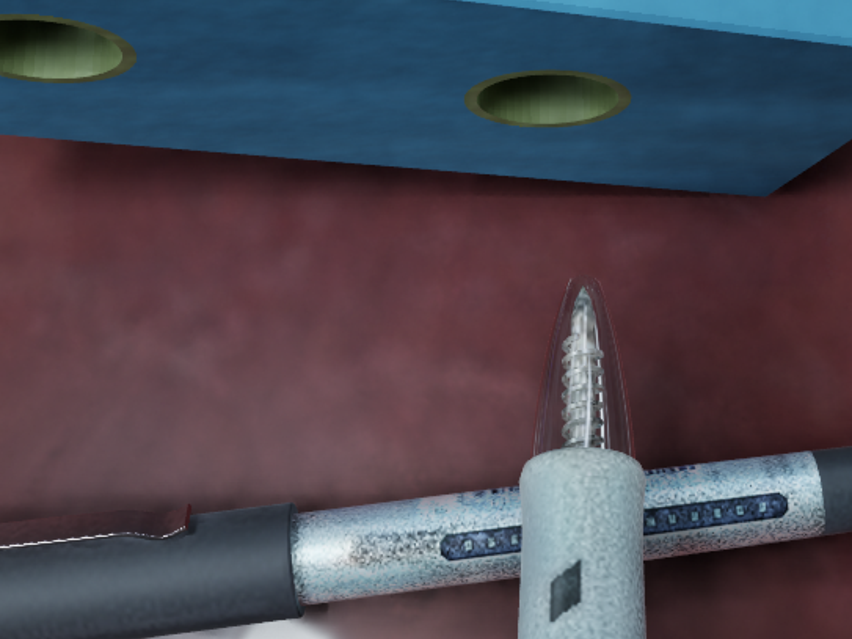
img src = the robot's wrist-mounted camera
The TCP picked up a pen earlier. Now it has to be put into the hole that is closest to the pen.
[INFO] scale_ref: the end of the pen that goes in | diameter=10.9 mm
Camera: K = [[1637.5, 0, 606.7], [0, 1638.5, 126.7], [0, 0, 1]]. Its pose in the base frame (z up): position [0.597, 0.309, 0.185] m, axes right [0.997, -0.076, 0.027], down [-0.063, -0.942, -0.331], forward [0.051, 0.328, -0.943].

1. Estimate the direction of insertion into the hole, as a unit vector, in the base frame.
[0.05, 1.00, 0.00]
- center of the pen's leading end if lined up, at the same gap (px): (550, 294)
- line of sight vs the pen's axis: 66°
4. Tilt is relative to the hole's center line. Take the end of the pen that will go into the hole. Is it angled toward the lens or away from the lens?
Away from the lens
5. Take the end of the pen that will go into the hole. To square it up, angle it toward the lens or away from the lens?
Toward the lens
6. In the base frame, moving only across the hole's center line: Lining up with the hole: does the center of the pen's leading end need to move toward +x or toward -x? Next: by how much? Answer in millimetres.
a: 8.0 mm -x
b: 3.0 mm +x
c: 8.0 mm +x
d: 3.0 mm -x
d
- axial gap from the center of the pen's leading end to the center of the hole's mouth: 19.5 mm
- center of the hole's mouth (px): (547, 100)
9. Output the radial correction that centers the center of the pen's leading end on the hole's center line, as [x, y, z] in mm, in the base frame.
[-3.0, 0.2, -5.6]
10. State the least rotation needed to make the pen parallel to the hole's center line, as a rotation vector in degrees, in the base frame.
[10, 0, 1]
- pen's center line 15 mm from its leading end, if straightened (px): (586, 446)
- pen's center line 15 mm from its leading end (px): (583, 439)
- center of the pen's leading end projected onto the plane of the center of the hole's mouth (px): (578, 79)
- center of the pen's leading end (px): (583, 279)
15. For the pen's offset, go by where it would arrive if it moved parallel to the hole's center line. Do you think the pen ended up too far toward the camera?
Yes
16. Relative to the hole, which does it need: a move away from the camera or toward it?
away
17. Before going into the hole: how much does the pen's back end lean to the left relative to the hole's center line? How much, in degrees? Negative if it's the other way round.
1
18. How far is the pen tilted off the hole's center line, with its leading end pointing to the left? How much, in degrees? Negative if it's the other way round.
-1
